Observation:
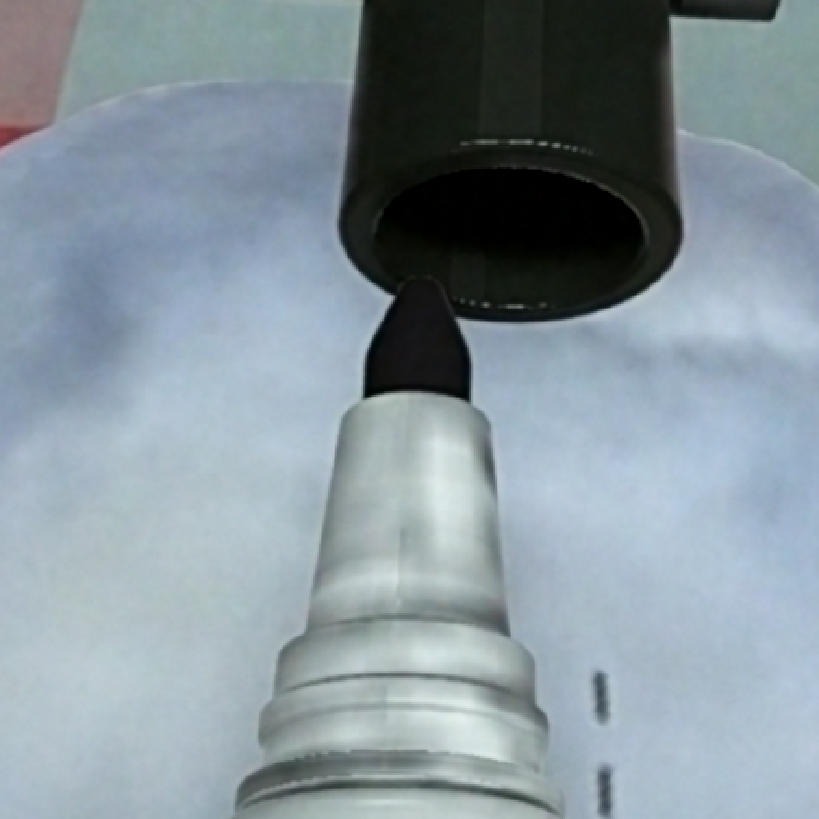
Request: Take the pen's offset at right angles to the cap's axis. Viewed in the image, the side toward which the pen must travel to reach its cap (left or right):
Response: Right
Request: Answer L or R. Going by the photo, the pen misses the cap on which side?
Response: L
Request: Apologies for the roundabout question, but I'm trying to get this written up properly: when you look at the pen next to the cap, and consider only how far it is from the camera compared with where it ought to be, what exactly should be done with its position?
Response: Move it closer to the camera
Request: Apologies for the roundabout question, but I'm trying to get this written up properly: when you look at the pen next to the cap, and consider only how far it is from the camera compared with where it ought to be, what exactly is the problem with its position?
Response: It's too far from the camera
